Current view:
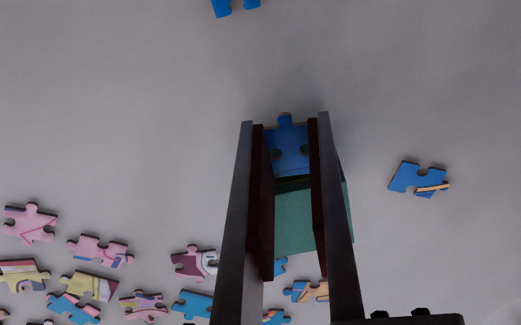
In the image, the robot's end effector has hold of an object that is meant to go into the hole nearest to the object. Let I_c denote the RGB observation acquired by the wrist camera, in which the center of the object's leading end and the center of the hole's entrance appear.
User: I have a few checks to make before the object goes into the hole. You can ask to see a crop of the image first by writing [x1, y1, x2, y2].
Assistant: [200, 70, 370, 240]
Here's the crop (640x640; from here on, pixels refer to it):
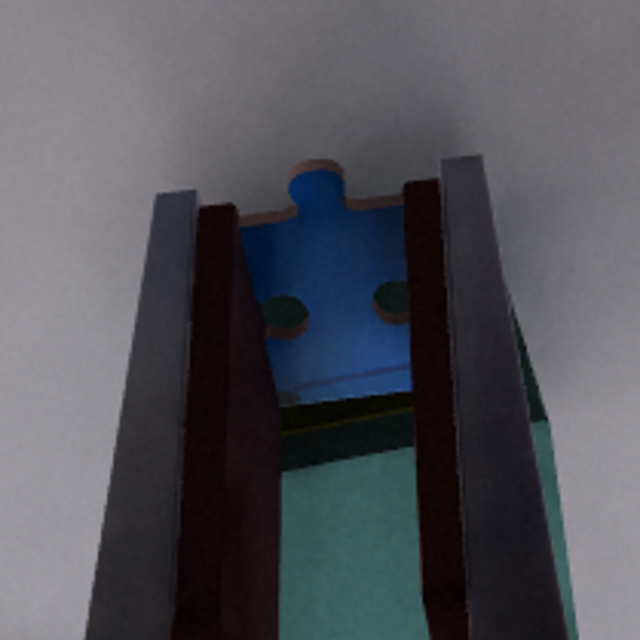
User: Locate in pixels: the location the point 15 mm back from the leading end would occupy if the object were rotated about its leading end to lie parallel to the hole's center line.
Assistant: (329, 252)
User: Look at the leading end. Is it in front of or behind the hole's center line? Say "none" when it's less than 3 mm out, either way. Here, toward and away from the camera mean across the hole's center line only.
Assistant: In front
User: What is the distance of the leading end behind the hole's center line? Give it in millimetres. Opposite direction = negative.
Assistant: -4.6
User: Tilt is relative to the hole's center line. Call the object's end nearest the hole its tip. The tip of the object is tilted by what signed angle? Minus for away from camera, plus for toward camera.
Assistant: -4°
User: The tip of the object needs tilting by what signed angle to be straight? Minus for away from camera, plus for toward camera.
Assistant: +4°
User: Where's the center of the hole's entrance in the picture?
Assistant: (352, 401)
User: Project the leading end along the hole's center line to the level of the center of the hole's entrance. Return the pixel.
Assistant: (366, 432)
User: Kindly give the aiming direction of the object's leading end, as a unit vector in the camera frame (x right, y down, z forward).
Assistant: [0.18, 0.73, 0.66]
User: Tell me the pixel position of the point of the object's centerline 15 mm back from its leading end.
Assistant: (331, 259)
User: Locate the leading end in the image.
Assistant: (357, 391)
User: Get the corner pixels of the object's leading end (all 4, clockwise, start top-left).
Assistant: (273, 395), (443, 374), (444, 386), (273, 408)
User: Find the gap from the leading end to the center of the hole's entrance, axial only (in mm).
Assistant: 4.8
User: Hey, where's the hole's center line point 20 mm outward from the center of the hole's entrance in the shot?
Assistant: (314, 220)
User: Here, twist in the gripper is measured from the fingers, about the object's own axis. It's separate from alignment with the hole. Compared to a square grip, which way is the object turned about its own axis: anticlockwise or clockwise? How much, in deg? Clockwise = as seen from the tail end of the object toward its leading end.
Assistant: 2° anticlockwise
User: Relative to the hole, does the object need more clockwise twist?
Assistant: No.
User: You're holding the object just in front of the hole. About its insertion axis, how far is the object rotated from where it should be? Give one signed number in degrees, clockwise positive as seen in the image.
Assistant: +6°
